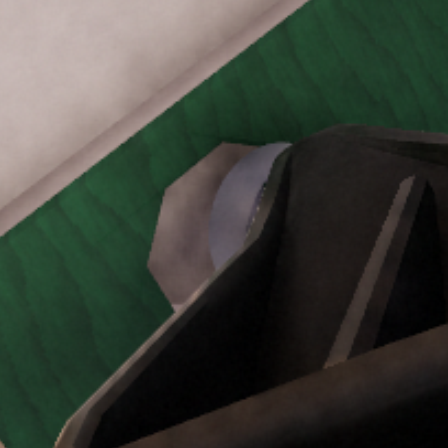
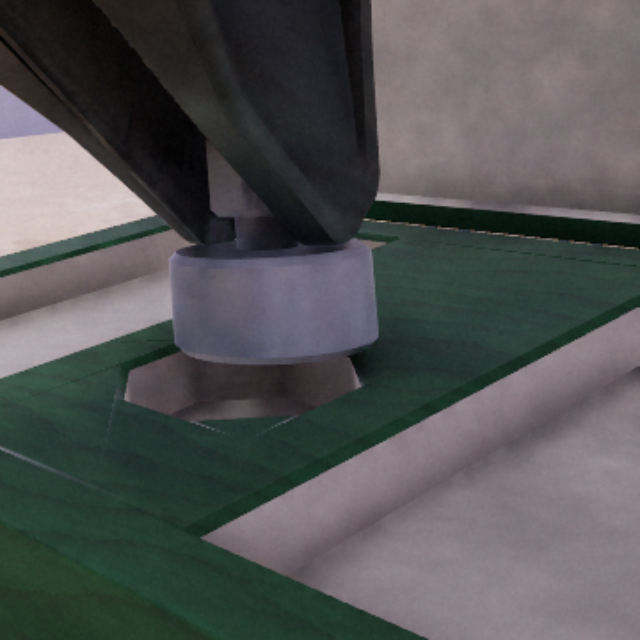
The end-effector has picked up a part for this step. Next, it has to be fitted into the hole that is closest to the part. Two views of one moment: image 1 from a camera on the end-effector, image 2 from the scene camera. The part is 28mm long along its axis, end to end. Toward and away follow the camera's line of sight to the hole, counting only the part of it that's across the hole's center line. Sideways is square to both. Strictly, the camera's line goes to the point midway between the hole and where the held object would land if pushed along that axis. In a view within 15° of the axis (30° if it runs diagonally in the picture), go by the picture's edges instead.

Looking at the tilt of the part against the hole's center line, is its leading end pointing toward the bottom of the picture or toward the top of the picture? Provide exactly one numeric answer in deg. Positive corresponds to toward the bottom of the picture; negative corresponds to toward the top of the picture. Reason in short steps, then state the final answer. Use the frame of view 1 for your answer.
Leading end at (272, 220)
10 mm back along its center line: (307, 230)
If it were straight, that would be at (305, 238)
The difference has a component of 7.7 px toward the top of the picture
At about 6.56 px/mm, that's 7.7 / 6.56 = 1.2 mm
Its rear end leans asin(1.2 / 10) = 7° that way, so its leading end points toward the bottom of the picture
Answer: 7

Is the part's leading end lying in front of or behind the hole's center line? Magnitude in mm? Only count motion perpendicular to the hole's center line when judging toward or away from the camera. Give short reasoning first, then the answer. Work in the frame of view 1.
View 1: leading end at (272, 220), hole at (236, 234)
View 2: leading end at (275, 344), hole at (238, 372)
Let g be the gap along the axis, d the offset away from view 1's camera, and s the offset downward in view 1
s ≈ -4.7 mm
In view 1 it looks 4.2 mm out along the axis: 0.58 g + 0.81 d + 0.02 s = 4.2
In view 2 it looks 3.1 mm out along the axis: 0.94 g - 0.11 d - 0.31 s = 3.1
Solving: g = 2.2 mm, d = 3.7 mm
Answer: behind, 3.7 mm

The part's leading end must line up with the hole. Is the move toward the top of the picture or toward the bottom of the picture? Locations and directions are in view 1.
down
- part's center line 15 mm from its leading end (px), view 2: (266, 228)
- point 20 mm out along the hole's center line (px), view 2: (224, 217)
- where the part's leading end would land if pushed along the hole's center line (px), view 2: (277, 361)
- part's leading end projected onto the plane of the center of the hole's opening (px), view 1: (265, 217)

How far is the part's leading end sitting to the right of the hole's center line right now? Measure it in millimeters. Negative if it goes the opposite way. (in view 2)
5.0
